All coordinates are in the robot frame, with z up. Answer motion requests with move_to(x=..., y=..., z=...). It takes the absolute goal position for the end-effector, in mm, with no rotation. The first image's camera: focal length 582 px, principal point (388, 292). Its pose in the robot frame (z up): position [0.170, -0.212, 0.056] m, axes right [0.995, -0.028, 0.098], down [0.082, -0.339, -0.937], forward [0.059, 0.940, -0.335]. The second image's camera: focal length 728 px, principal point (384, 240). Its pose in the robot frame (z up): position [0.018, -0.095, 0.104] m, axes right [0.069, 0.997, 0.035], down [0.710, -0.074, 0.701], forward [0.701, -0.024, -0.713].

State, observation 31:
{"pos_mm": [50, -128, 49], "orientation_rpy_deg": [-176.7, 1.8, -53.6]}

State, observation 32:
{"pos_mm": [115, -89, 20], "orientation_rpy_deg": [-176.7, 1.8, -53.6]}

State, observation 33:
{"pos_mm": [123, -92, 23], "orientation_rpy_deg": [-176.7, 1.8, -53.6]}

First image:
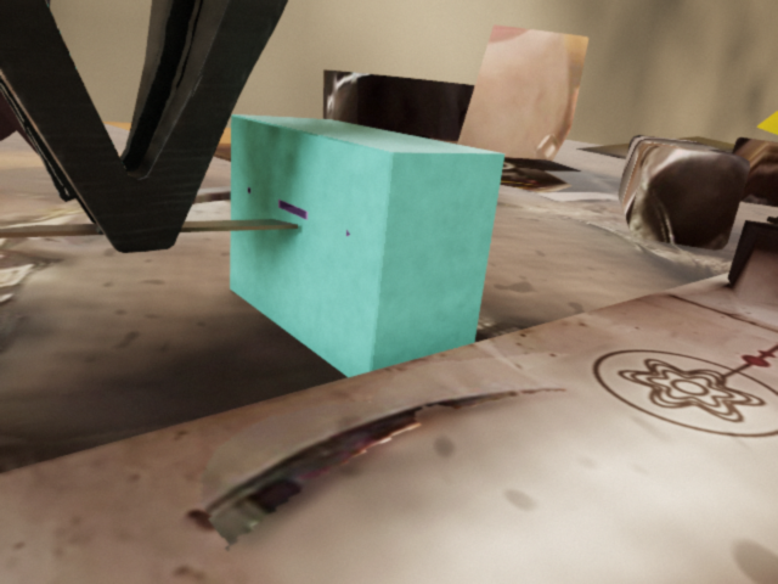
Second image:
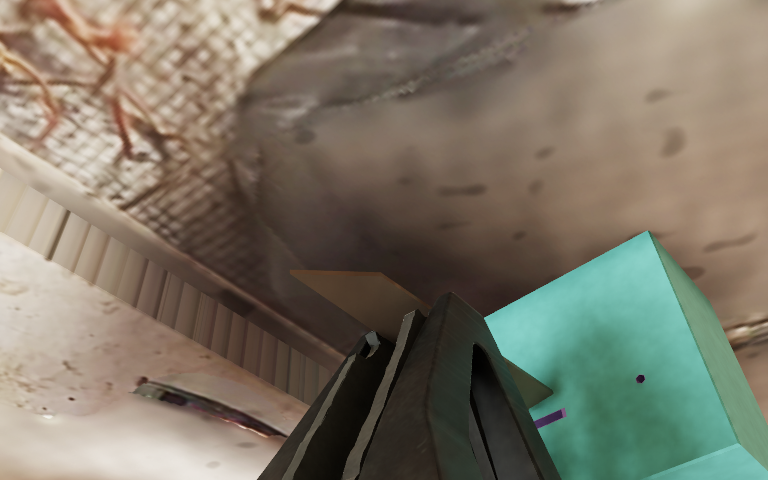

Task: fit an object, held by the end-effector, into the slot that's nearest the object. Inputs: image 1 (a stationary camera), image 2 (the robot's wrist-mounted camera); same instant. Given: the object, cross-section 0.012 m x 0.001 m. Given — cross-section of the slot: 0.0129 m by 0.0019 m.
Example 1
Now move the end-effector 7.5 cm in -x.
move_to(x=48, y=-92, z=23)

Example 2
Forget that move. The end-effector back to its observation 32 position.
move_to(x=115, y=-89, z=20)

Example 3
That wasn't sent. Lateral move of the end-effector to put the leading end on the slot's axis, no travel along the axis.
move_to(x=123, y=-92, z=27)
